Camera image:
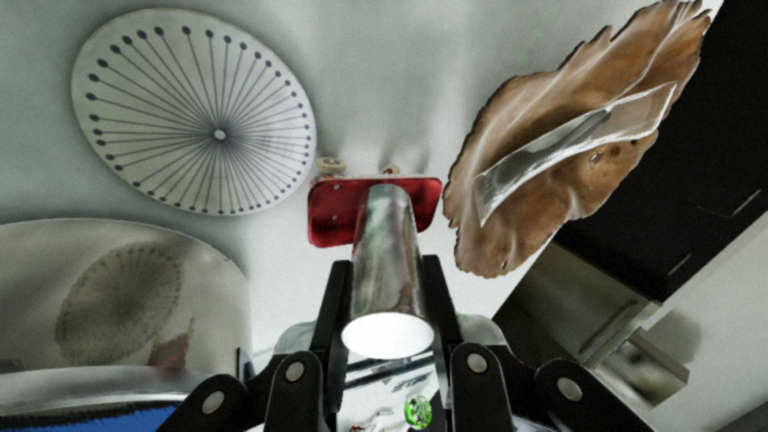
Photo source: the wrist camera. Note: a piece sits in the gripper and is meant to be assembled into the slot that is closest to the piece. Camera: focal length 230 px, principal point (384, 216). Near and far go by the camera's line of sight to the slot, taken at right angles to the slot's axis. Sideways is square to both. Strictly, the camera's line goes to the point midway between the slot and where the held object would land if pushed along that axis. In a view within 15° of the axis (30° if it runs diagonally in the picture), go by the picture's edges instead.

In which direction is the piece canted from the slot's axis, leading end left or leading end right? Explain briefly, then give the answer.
Leading end at (385, 206)
50 mm back along its center line: (386, 268)
If it were straight, that would be at (433, 258)
The difference has a component of 41.7 px left
At about 2.22 px/mm, that's 41.7 / 2.22 = 18.8 mm
Its tail end leans asin(18.8 / 50) = 22° that way, so its leading end points right
Final answer: right
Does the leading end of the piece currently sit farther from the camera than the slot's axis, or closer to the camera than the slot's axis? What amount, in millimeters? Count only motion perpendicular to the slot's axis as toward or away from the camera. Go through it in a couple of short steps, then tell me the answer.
Leading end at (385, 206), slot at (381, 212)
Gap along the axis ≈ 11.3 mm
Pushed straight in, it lands at (377, 198)
Its miss has a component of 13.3 px closer to the camera
Scale that way ≈ 1.15 px/mm
Offset = 13.3 / 1.15 = 11.6 mm
Final answer: 11.6 mm closer
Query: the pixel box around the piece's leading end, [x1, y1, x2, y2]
[359, 183, 411, 226]
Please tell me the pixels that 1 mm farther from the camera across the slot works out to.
1.1
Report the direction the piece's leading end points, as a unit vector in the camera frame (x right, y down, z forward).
[-0.01, -0.59, 0.81]
